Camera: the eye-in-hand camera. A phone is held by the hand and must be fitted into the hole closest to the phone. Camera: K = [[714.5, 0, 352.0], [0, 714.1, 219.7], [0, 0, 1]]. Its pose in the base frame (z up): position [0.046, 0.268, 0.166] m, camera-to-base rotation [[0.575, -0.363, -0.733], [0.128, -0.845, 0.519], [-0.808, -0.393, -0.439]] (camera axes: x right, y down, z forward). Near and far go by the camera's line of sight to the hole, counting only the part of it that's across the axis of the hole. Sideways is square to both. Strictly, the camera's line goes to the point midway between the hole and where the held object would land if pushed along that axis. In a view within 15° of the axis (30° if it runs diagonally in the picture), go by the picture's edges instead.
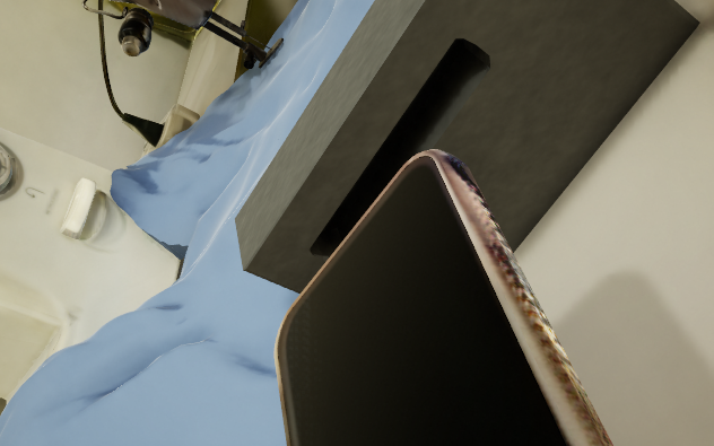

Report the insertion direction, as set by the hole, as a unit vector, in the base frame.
[-0.56, 0.83, 0.00]
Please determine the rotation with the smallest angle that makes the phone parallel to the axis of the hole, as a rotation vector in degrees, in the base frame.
[-1, -1, 7]
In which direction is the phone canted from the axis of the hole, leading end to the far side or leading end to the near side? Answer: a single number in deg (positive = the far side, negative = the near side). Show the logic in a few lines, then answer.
Leading end at (356, 243)
50 mm back along its center line: (394, 374)
If it were straight, that would be at (405, 356)
The difference has a component of 12.2 px to the far side
At about 3.17 px/mm, that's 12.2 / 3.17 = 3.8 mm
Its rear end leans asin(3.8 / 50) = 4° that way, so its leading end points to the near side
Answer: -4
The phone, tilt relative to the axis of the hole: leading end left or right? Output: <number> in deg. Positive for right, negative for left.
+5
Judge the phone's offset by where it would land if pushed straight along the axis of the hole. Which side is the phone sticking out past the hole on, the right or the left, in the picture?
left
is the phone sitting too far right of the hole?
no
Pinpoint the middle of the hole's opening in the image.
(397, 160)
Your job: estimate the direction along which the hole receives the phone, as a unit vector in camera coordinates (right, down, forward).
[-0.22, -0.49, 0.84]
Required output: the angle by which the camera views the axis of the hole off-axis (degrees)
30
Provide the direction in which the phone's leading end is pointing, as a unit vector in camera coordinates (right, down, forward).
[-0.17, -0.59, 0.79]
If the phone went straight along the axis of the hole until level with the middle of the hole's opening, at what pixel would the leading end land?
(336, 195)
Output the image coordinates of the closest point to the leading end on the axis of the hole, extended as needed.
(425, 204)
